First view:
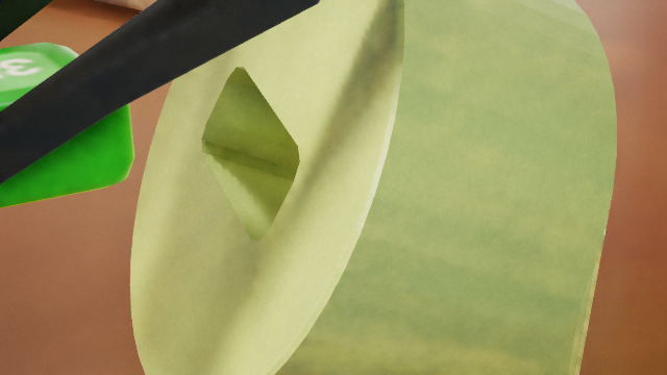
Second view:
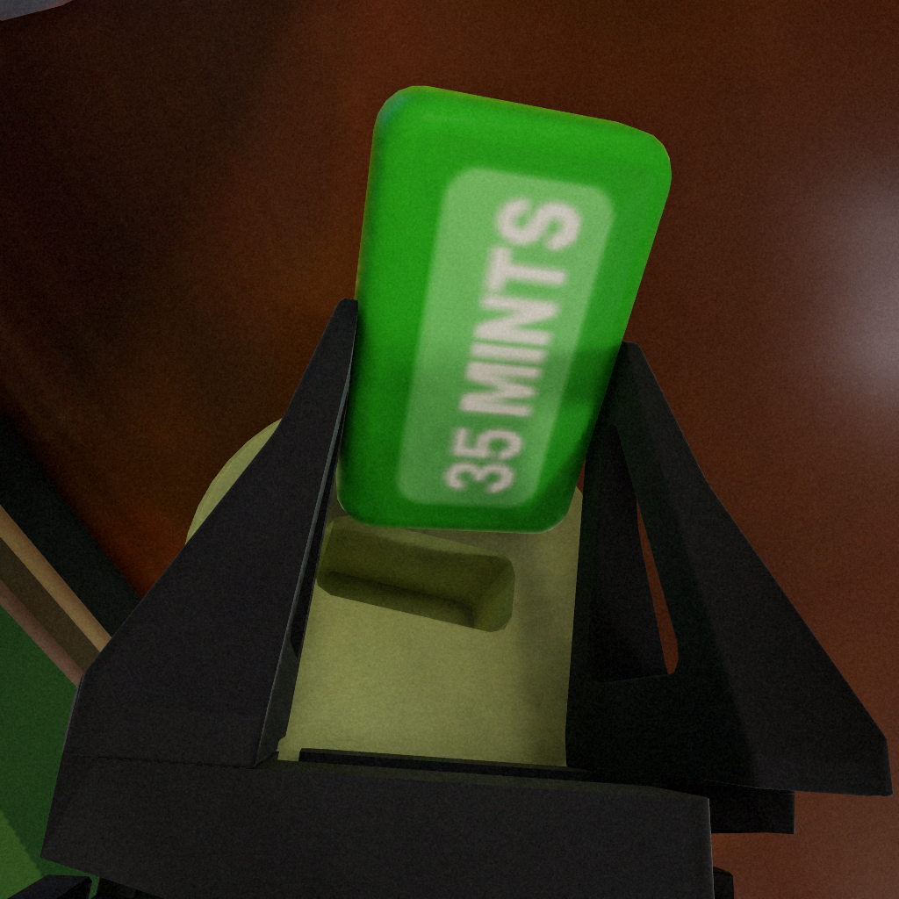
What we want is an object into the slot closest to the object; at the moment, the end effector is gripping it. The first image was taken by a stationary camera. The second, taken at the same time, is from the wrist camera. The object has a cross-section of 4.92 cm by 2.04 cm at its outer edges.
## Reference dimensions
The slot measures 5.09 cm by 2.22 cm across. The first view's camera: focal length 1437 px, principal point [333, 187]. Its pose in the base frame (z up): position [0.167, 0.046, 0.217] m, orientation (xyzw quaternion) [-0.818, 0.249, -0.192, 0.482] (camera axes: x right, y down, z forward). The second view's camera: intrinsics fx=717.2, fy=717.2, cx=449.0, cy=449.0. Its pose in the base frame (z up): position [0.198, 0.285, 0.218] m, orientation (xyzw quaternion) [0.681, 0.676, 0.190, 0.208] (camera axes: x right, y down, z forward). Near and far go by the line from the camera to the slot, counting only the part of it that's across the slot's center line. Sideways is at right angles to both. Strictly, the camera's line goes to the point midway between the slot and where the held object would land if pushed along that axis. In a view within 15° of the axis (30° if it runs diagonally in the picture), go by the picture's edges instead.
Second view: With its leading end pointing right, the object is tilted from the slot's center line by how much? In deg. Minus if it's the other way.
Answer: +15

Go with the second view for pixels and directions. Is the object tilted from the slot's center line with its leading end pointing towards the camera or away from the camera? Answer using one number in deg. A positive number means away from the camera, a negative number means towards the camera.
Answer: -23

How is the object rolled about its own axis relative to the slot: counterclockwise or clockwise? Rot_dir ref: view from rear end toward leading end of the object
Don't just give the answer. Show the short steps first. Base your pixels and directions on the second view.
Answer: Across its leading end, its midline runs from [347, 506] to [540, 516]
Matched to the slot, that would run from [348, 495] to [543, 527]
So it's rolled about 11° counterclockwise
=> counterclockwise
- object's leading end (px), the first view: [104, 106]
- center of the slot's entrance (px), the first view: [247, 149]
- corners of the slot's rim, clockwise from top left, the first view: [237, 58], [305, 157], [257, 252], [197, 142]
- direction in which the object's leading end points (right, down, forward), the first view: [0.90, -0.19, 0.39]
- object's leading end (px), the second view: [447, 511]
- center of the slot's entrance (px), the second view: [419, 572]
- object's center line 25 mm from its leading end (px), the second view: [468, 409]
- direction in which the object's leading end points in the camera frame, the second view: [-0.18, 0.86, 0.49]
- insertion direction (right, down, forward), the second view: [-0.26, 0.52, 0.81]
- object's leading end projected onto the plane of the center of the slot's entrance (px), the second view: [413, 571]
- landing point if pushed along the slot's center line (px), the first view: [249, 152]

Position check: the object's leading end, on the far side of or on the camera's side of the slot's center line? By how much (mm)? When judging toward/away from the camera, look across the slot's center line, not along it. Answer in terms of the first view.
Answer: 1.5 mm to the camera's side

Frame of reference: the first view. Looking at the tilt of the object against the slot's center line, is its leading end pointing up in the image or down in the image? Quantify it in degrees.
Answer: 27 deg up

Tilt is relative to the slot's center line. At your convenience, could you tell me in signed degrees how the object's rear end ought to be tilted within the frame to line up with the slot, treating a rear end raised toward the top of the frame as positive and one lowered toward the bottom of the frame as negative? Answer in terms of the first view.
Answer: +27°
